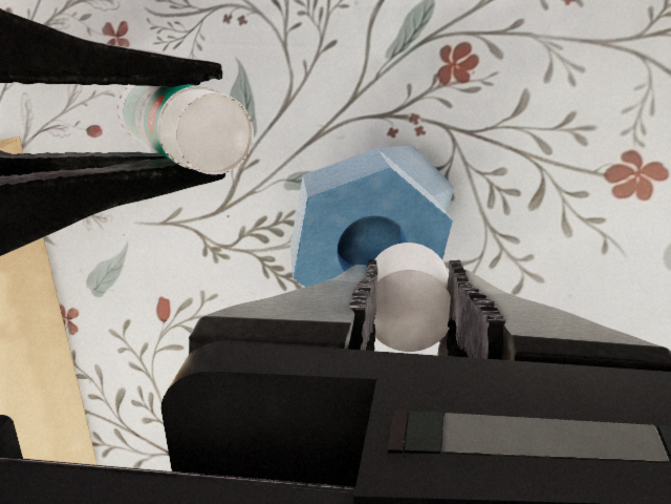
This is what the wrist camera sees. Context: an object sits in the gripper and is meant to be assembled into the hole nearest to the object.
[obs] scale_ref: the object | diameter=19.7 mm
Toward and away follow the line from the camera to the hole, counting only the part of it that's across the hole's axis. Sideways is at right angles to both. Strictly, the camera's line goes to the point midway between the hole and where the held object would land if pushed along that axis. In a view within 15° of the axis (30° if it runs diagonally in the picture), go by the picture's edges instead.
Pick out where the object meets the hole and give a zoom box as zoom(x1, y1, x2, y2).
zoom(280, 140, 500, 360)
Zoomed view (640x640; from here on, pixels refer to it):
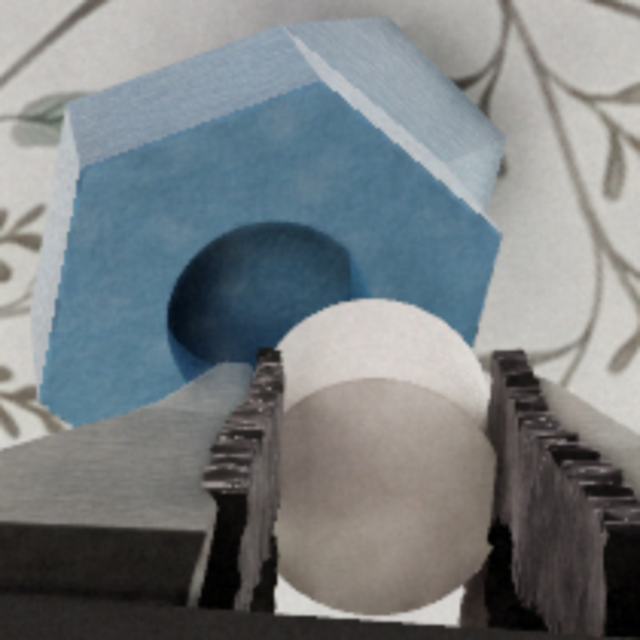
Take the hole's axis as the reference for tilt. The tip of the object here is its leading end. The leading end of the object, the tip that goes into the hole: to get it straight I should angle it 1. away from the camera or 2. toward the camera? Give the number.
2
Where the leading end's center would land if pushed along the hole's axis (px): [317, 298]
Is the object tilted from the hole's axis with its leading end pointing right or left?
Right
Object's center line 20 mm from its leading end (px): [374, 497]
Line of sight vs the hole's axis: 22 degrees
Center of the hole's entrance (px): [270, 320]
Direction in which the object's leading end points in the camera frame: [0.09, -0.30, 0.95]
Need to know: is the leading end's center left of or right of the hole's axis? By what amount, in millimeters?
Right, 5 mm
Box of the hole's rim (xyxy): [167, 221, 372, 416]
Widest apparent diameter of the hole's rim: 209 px
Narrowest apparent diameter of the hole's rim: 192 px
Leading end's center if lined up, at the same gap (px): [317, 434]
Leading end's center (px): [372, 409]
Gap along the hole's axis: 28 mm
